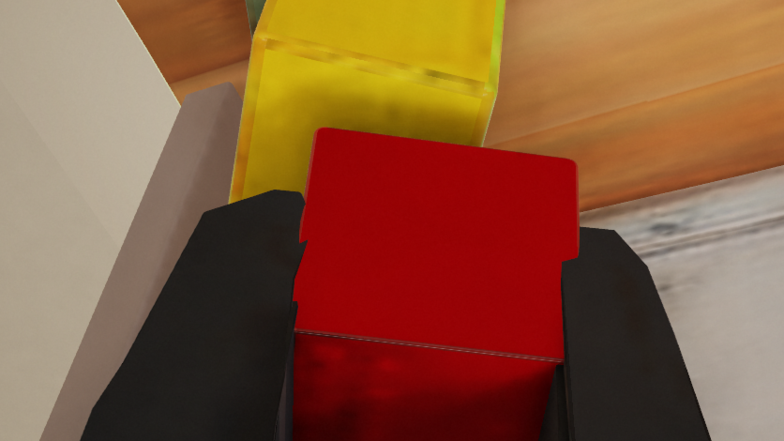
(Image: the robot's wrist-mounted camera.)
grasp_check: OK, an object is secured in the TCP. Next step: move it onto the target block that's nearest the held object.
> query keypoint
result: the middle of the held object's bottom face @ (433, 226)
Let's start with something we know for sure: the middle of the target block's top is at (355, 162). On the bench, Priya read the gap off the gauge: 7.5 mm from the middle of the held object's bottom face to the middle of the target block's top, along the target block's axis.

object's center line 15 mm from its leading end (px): (425, 325)
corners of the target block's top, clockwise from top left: (252, 34), (499, 92), (446, 276), (222, 227)
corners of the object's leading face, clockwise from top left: (314, 123), (578, 158), (536, 314), (302, 287)
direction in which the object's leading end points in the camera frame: [0.01, -0.72, 0.69]
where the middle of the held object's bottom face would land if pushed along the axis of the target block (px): (438, 187)
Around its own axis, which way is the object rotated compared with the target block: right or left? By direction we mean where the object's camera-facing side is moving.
left
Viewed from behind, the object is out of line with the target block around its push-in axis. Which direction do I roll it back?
Clockwise
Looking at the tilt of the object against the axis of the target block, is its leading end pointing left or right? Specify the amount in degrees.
3 deg left
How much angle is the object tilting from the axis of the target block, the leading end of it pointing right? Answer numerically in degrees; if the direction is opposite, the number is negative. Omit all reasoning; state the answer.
-3
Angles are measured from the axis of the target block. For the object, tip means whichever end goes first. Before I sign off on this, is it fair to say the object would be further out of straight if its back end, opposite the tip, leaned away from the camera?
Yes
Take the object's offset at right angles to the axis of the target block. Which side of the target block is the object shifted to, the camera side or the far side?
The far side, 1.4 mm.
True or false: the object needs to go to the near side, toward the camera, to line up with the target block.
True
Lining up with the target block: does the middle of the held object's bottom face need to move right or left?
left
